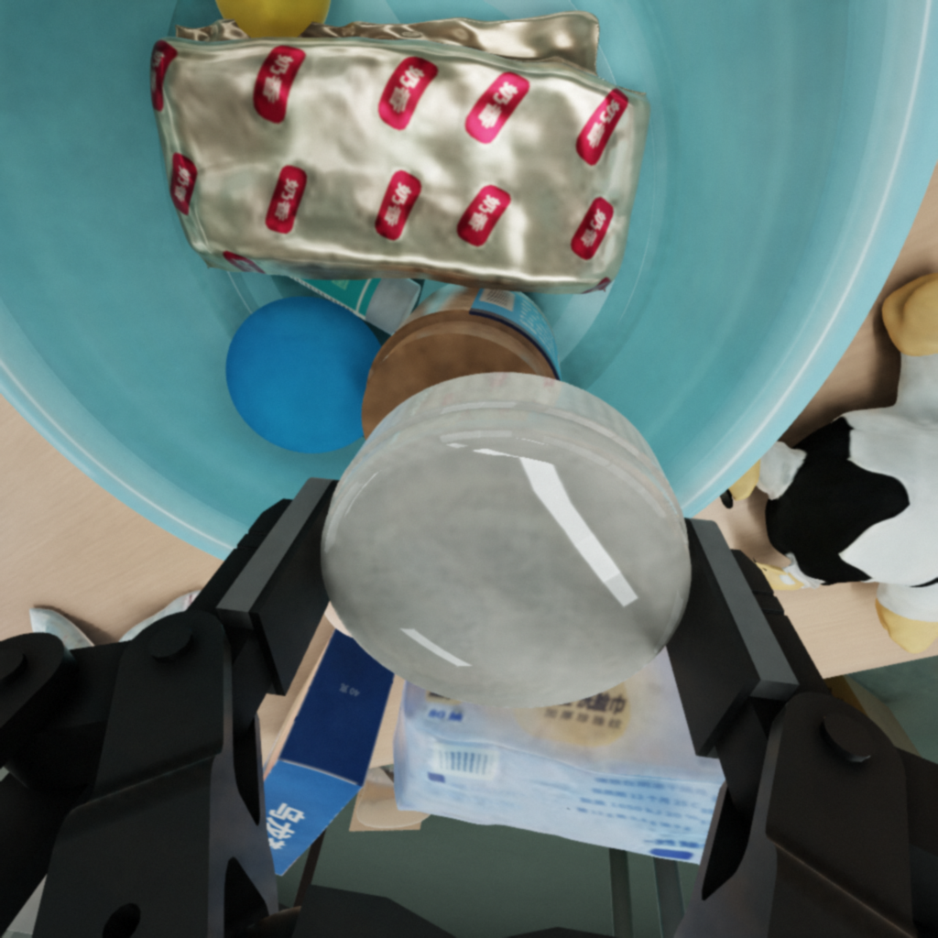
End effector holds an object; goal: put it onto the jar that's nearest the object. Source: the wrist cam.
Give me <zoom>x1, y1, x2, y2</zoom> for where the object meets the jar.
<zoom>320, 320, 810, 810</zoom>
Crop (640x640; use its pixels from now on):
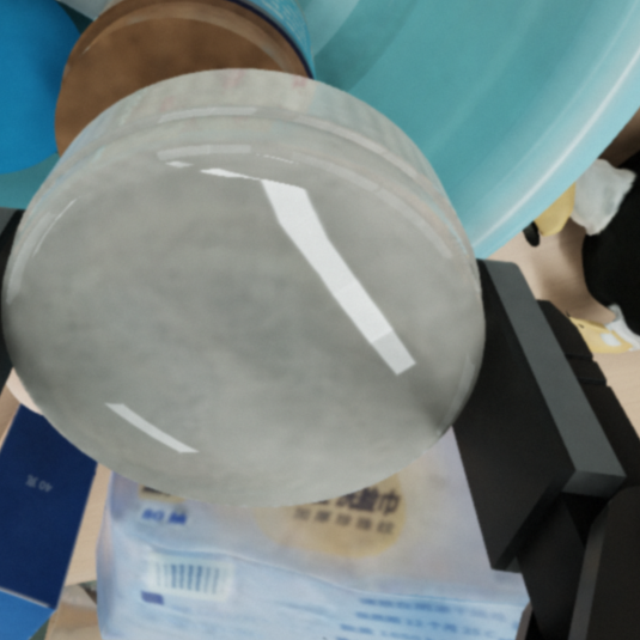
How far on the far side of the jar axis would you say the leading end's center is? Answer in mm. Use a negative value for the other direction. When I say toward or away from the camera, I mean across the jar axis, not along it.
-5
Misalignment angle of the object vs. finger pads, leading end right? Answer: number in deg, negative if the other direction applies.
0.2
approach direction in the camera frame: [0.12, -0.54, 0.84]
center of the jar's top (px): (179, 145)
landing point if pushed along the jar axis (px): (250, 141)
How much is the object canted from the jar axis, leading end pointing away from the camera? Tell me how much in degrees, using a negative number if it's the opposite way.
2.7
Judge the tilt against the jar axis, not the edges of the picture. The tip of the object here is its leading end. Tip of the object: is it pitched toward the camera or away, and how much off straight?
Away, 2.7°
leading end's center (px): (239, 264)
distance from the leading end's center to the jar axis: 17 mm
